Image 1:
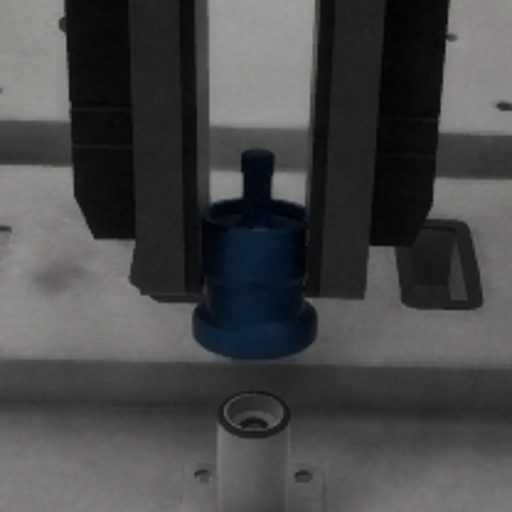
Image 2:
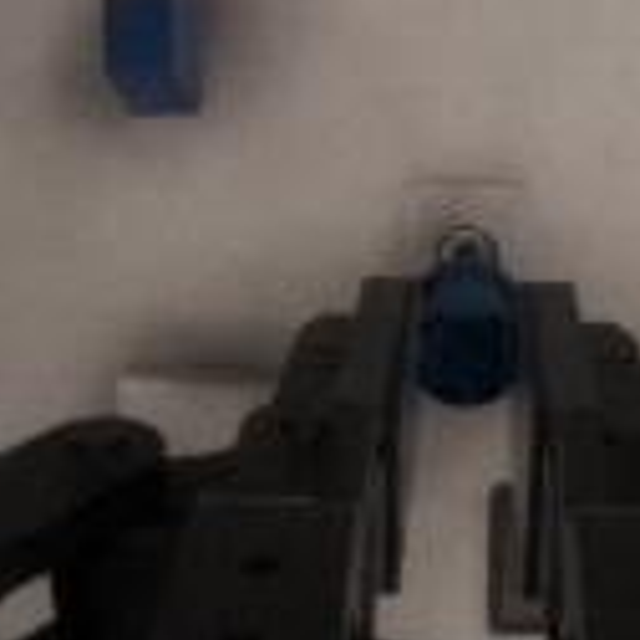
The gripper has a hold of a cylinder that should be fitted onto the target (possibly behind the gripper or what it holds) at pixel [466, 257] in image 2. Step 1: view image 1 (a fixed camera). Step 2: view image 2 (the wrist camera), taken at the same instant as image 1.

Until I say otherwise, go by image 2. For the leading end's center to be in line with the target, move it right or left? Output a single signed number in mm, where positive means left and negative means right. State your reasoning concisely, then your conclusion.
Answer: Leading end at (466, 307), target at (466, 257)
Gap along the axis ≈ 6.3 mm
Pushed straight on, it lands at (466, 300)
Its miss has a component of 0.3 px left
Scale that way ≈ 7.52 px/mm
Offset = 0.3 / 7.52 = 0.0 mm
Answer: 0.0

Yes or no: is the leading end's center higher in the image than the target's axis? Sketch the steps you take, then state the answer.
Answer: Leading end at (466, 307), target at (466, 257)
Gap along the axis ≈ 6.3 mm
Pushed straight on, it lands at (466, 300)
Its miss has a component of 42.9 px down in the image
Scale that way ≈ 7.51 px/mm
Offset = 42.9 / 7.51 = 5.7 mm
Answer: No

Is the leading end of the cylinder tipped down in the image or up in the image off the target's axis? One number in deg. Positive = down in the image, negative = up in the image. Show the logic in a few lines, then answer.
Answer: Leading end at (466, 307)
20 mm back along its center line: (464, 377)
If it were straight, that would be at (465, 335)
The difference has a component of 42.8 px down in the image
At about 8.67 px/mm, that's 42.8 / 8.67 = 4.9 mm
Its tail end leans asin(4.9 / 20) = 14° that way, so its leading end points up in the image
Answer: -14
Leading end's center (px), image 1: (255, 337)
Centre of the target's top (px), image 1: (254, 411)
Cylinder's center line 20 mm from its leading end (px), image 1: (258, 171)
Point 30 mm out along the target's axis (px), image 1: (257, 186)
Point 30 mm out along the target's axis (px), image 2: (465, 290)
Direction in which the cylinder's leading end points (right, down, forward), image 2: [0.00, -0.32, 0.95]
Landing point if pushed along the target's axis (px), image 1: (254, 380)
